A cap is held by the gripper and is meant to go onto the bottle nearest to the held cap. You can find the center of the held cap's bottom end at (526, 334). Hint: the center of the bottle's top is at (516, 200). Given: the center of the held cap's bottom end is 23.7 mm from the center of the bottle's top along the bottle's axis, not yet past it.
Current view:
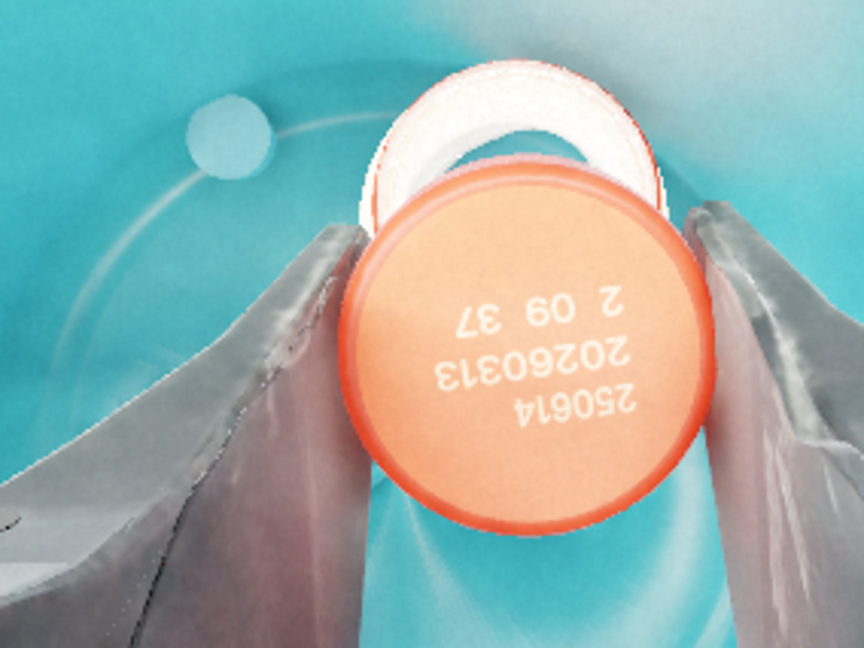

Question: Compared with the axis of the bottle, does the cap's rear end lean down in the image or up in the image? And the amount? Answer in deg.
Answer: Down, 9 degrees
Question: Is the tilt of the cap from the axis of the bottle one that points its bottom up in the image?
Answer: Yes
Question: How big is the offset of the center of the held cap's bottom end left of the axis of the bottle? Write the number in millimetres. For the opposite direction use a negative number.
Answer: -0.9
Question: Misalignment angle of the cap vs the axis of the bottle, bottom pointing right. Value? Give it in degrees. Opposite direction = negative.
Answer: 0
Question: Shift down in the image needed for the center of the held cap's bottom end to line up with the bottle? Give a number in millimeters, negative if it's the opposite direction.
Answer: -16.3
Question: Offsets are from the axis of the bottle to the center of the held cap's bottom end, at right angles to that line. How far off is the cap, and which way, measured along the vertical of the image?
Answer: 16.3 mm toward the bottom
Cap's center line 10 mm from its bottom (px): (528, 353)
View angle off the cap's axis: 12 degrees
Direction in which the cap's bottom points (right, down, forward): [0.00, -0.16, 0.99]
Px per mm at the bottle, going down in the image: 7.7
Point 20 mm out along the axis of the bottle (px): (518, 189)
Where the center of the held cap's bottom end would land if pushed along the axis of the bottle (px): (523, 326)
